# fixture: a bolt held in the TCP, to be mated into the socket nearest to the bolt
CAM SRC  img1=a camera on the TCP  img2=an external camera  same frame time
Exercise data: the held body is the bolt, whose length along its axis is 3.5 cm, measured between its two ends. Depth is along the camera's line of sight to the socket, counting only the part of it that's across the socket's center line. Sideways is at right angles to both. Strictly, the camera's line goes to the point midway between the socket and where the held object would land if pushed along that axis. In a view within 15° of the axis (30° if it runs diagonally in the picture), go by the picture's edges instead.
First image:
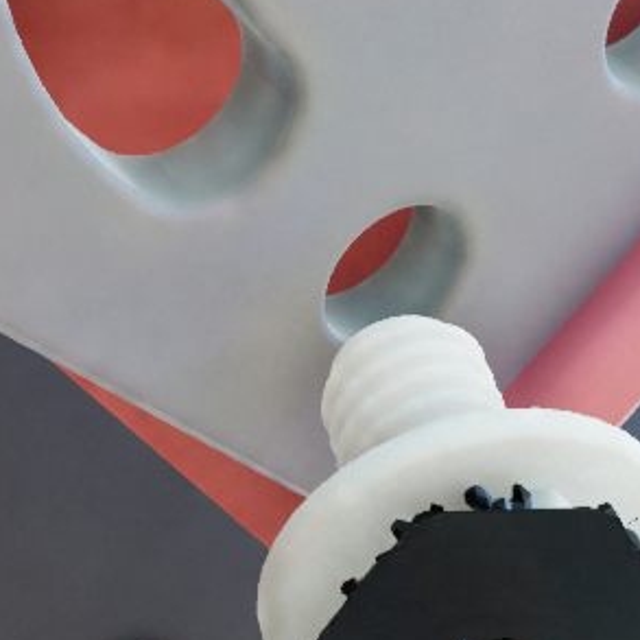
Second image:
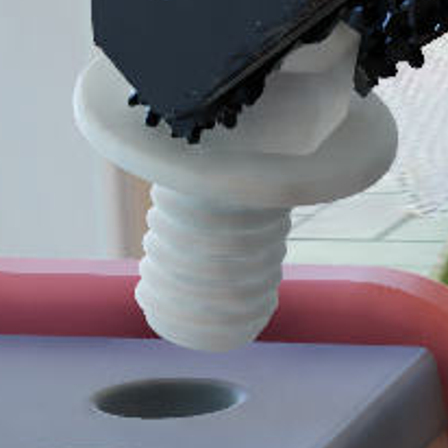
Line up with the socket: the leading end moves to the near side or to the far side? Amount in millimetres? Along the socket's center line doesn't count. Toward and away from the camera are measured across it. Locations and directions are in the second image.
4 mm to the far side

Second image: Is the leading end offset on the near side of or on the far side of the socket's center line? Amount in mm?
4 mm to the near side

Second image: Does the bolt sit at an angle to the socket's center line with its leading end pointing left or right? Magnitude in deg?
11° left

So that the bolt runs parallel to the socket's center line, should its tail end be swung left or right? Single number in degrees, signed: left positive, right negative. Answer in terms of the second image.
11

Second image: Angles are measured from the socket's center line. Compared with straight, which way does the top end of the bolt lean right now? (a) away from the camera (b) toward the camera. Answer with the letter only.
b

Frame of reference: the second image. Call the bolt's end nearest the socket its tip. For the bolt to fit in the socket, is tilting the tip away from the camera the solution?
No
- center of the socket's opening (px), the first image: (397, 279)
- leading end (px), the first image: (400, 369)
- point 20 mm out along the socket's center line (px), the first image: (527, 402)
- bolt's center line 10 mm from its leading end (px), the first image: (429, 448)
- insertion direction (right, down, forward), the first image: [-0.57, -0.54, 0.62]
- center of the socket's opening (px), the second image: (168, 399)
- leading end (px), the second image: (202, 320)
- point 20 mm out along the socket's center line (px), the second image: (156, 217)
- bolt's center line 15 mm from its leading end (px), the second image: (223, 196)
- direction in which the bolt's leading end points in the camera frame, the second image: [-0.15, 0.88, 0.46]
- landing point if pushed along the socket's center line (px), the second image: (208, 407)
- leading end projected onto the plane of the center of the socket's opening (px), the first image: (342, 311)
